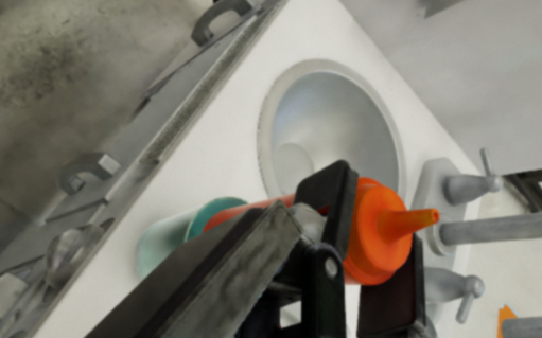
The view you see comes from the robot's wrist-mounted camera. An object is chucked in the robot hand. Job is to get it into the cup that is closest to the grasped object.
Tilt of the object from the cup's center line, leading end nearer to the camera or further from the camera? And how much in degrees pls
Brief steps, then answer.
Leading end at (231, 246)
50 mm back along its center line: (303, 237)
If it were straight, that would be at (301, 239)
The difference has a component of 1.4 px further from the camera
At about 2.01 px/mm, that's 1.4 / 2.01 = 0.7 mm
Its tail end leans asin(0.7 / 50) = 1° that way, so its leading end points nearer to the camera
Final answer: nearer, 1°
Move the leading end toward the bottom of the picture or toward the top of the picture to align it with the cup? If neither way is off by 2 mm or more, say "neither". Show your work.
Leading end at (231, 246), cup at (231, 247)
Gap along the axis ≈ 4.1 mm
Pushed straight in, it lands at (227, 246)
Its miss has a component of 0.9 px toward the top of the picture
Scale that way ≈ 2.21 px/mm
Offset = 0.9 / 2.21 = 0.4 mm
Final answer: neither
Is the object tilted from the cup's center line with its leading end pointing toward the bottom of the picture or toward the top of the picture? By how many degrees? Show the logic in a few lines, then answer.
Leading end at (231, 246)
50 mm back along its center line: (303, 237)
If it were straight, that would be at (301, 239)
The difference has a component of 1.6 px toward the top of the picture
At about 2.69 px/mm, that's 1.6 / 2.69 = 0.6 mm
Its tail end leans asin(0.6 / 50) = 1° that way, so its leading end points toward the bottom of the picture
Final answer: down, 1°
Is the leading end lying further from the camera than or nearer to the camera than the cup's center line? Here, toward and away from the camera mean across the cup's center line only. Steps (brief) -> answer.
Leading end at (231, 246), cup at (231, 247)
Gap along the axis ≈ 4.1 mm
Pushed straight in, it lands at (227, 246)
Its miss has a component of 3.8 px nearer to the camera
Scale that way ≈ 1.88 px/mm
Offset = 3.8 / 1.88 = 2.0 mm
Final answer: nearer
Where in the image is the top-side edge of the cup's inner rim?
(228, 198)
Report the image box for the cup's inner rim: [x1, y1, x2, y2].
[186, 199, 269, 298]
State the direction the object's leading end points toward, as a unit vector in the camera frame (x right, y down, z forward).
[-0.67, 0.25, 0.70]
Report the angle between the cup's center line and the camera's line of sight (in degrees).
32°
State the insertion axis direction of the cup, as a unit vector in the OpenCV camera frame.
[-0.66, 0.24, 0.71]
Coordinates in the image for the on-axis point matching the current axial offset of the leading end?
(235, 247)
